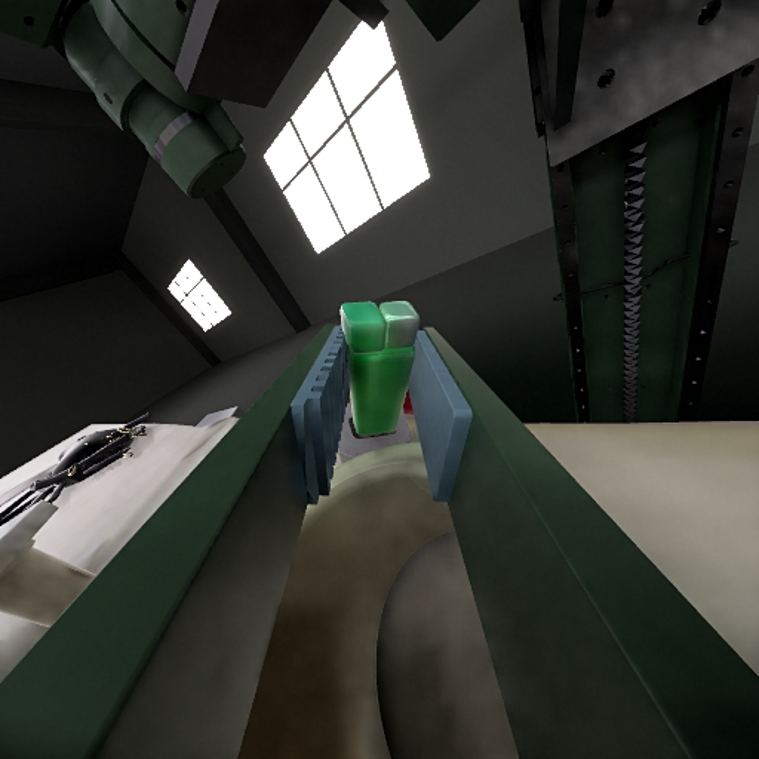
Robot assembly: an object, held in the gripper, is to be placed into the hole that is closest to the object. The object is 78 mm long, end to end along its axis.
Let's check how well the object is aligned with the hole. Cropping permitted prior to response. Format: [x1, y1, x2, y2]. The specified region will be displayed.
[270, 290, 440, 460]
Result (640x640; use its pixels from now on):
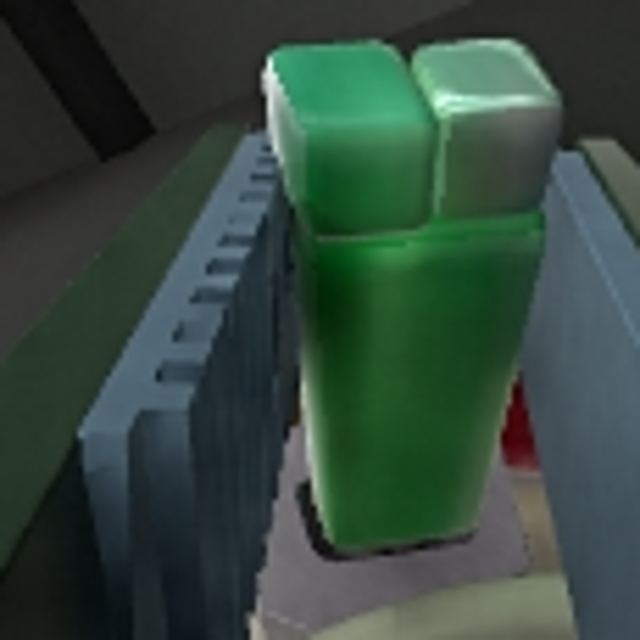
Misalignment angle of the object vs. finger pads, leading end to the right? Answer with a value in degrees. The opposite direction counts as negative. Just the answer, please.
-1
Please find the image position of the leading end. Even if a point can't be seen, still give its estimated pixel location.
x=394, y=514
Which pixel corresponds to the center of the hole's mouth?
x=385, y=511
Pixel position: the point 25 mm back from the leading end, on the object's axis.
x=402, y=431
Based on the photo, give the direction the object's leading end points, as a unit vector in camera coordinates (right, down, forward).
[-0.06, 0.56, 0.83]
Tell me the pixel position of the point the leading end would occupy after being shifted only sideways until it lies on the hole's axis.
x=385, y=501
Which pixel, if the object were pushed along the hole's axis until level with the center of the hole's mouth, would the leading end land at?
x=393, y=524
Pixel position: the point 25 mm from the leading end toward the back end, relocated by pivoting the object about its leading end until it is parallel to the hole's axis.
x=400, y=432
